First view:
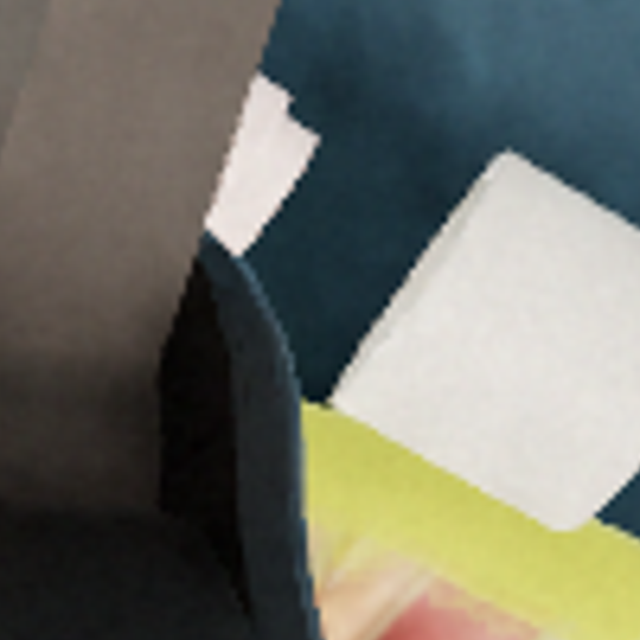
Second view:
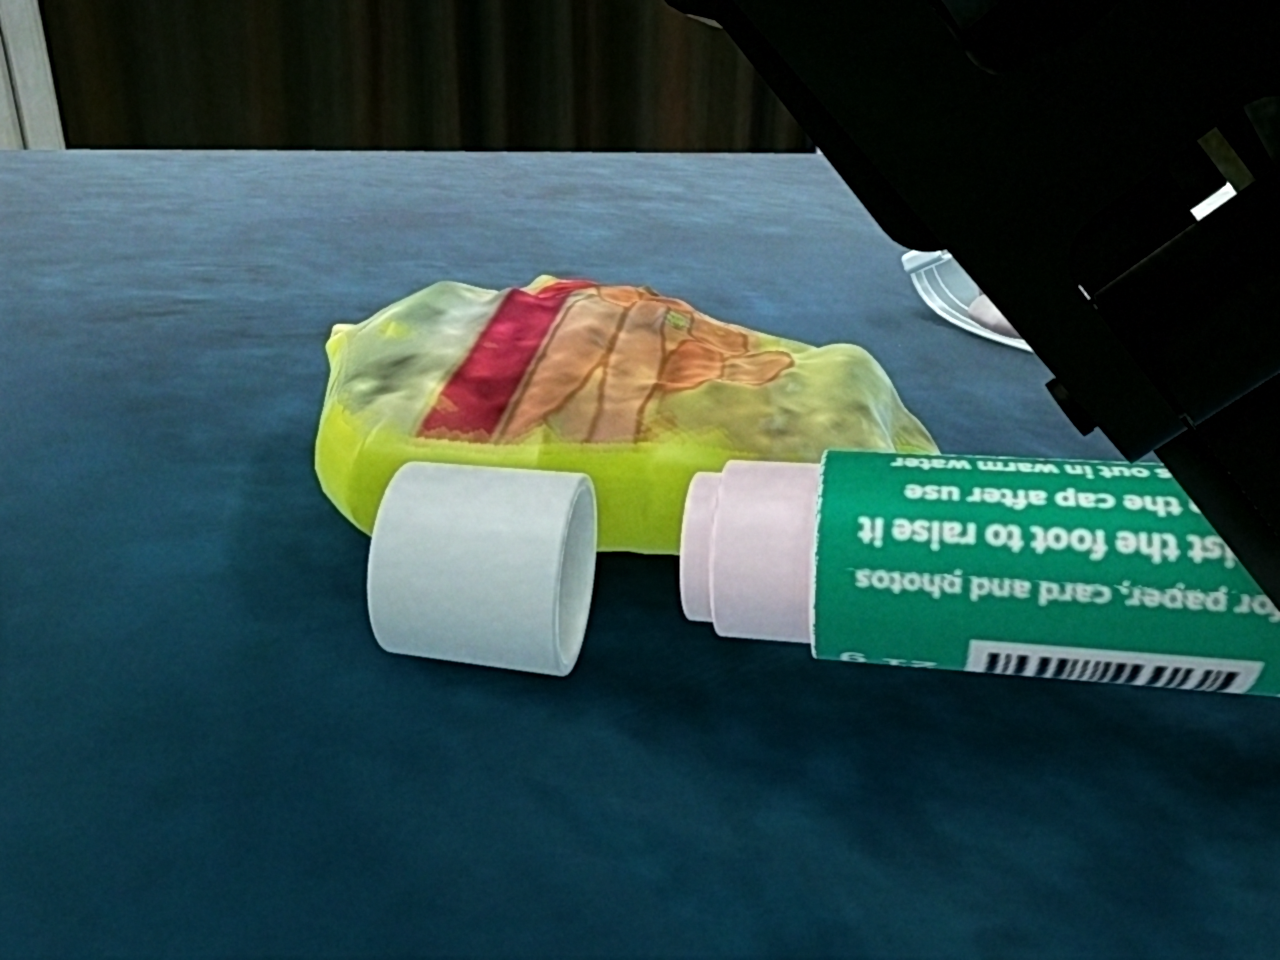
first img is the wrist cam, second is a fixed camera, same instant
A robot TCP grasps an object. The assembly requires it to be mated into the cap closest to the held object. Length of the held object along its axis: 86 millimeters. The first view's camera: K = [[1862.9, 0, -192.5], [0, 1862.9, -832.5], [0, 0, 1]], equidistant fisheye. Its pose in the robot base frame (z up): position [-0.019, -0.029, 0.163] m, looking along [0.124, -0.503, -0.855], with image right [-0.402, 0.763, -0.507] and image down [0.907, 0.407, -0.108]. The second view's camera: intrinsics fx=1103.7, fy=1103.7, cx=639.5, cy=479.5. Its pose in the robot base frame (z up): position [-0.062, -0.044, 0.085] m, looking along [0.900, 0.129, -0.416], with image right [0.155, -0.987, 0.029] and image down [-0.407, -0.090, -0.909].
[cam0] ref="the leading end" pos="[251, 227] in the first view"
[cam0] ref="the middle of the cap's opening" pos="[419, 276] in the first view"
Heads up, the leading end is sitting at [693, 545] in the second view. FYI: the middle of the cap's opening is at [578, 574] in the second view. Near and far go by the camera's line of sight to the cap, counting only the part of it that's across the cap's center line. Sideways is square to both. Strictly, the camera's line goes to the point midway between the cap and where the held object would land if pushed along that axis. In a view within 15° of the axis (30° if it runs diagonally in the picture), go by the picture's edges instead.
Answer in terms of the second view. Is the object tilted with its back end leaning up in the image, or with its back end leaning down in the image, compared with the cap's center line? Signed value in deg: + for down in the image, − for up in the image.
-2
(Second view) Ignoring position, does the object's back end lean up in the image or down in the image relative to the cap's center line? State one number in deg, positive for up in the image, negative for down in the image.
2
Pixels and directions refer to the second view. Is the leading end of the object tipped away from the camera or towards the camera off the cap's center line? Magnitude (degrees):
away, 5 deg
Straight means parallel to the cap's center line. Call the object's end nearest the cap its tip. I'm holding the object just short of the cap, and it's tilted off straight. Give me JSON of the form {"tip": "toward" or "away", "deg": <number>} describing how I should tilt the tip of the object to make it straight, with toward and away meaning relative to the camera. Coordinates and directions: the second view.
{"tip": "toward", "deg": 5}
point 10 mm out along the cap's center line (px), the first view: [323, 218]
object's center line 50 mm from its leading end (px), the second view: [1108, 571]
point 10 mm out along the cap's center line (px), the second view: [654, 582]
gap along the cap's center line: 14.6 mm
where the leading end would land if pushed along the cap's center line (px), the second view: [581, 534]
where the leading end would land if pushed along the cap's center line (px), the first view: [394, 316]
